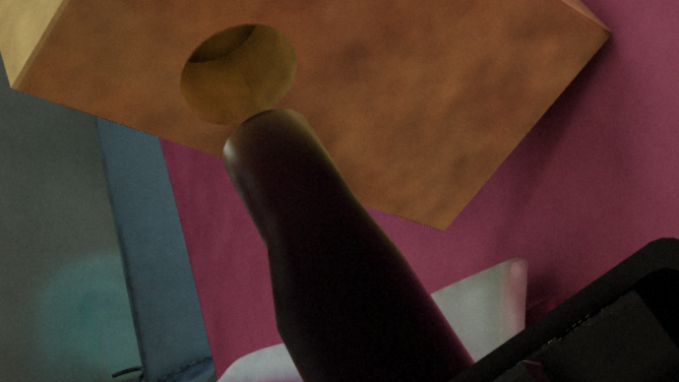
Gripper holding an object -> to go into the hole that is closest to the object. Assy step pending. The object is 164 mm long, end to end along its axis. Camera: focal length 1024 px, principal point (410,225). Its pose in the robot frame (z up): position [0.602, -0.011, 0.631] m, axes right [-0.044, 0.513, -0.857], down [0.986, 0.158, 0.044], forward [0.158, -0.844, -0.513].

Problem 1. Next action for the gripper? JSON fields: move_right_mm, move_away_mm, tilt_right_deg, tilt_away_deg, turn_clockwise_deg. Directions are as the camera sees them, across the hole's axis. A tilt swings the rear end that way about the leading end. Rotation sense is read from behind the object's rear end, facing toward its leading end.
{"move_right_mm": 1.6, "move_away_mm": -0.6, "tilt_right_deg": 0, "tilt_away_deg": -2, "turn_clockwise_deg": 0}

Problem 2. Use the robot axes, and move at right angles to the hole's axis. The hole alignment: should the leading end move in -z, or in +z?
-z

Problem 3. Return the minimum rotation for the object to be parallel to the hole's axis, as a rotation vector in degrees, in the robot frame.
[1, -1, 2]

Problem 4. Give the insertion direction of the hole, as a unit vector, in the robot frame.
[-0.53, -0.85, 0.00]

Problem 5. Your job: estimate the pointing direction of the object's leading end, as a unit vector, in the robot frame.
[-0.56, -0.83, 0.02]
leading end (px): (266,144)
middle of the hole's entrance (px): (239,76)
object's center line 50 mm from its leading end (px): (374,347)
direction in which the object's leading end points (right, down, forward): [-0.42, -0.68, 0.60]
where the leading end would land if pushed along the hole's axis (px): (233,81)
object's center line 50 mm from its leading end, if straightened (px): (370,342)
